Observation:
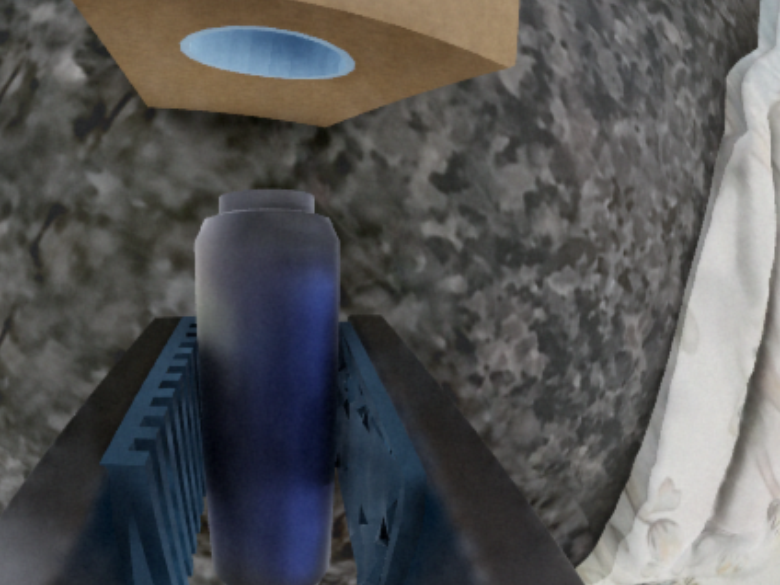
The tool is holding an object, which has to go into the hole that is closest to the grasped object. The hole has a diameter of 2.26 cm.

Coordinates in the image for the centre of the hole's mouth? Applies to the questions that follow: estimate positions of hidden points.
(267, 56)
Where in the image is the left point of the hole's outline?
(189, 50)
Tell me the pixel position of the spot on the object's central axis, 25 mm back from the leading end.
(268, 363)
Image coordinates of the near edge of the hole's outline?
(269, 30)
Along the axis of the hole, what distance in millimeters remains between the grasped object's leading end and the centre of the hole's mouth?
21.6 mm
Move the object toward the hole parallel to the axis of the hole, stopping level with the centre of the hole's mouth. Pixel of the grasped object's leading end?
(285, 59)
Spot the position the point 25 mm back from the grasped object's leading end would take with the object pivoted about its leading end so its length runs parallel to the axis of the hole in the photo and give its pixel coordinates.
(247, 354)
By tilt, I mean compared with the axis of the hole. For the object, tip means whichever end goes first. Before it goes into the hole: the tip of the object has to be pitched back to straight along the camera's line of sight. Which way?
Toward the lens
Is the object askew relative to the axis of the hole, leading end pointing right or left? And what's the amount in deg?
7.2° left
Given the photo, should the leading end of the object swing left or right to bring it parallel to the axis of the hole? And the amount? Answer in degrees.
7.2° right
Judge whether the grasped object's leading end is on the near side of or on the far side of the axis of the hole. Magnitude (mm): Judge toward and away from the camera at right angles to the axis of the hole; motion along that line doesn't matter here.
0.5 mm to the far side
